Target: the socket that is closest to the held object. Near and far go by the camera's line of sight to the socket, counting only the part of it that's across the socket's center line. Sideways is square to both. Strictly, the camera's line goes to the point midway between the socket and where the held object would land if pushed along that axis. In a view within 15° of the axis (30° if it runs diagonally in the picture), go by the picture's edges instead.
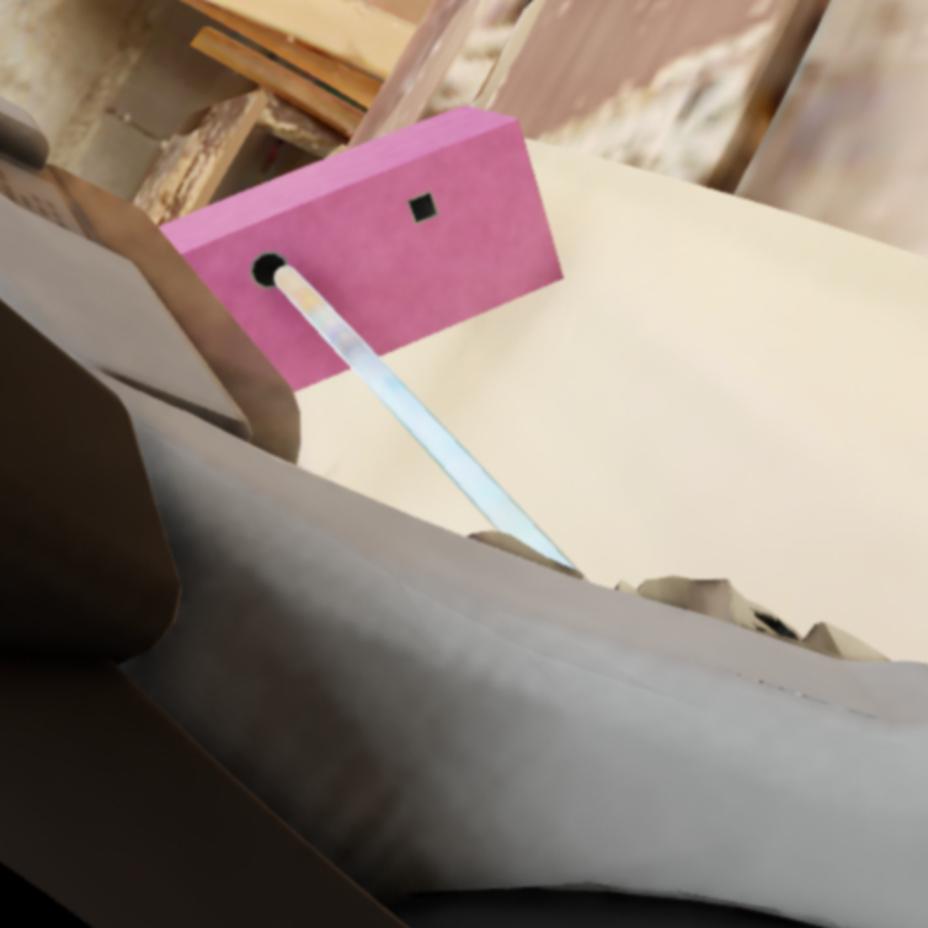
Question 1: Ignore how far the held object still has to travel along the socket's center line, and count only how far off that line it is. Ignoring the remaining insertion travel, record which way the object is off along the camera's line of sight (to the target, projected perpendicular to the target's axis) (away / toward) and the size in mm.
Away, 2.6 mm

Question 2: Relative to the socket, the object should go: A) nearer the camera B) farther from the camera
A

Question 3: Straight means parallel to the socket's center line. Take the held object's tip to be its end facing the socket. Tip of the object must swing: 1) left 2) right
2

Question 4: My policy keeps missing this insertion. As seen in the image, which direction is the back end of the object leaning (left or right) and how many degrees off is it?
Right, 6 degrees

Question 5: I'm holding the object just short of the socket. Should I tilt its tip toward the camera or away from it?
Away from the camera.

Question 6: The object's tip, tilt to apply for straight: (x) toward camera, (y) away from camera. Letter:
y

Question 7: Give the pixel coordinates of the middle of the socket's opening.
(269, 270)

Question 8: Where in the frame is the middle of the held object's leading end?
(283, 274)

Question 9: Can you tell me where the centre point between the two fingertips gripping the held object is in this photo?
(673, 664)

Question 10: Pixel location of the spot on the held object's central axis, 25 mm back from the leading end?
(316, 310)

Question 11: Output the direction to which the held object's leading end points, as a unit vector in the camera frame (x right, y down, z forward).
[-0.34, -0.42, 0.84]

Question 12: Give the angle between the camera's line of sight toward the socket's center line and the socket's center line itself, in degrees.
16

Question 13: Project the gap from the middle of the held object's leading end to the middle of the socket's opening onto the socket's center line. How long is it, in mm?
1.5 mm

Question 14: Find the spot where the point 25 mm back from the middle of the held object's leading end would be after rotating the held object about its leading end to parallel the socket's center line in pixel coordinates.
(298, 299)

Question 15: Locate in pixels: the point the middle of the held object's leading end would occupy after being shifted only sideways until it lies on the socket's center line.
(270, 271)
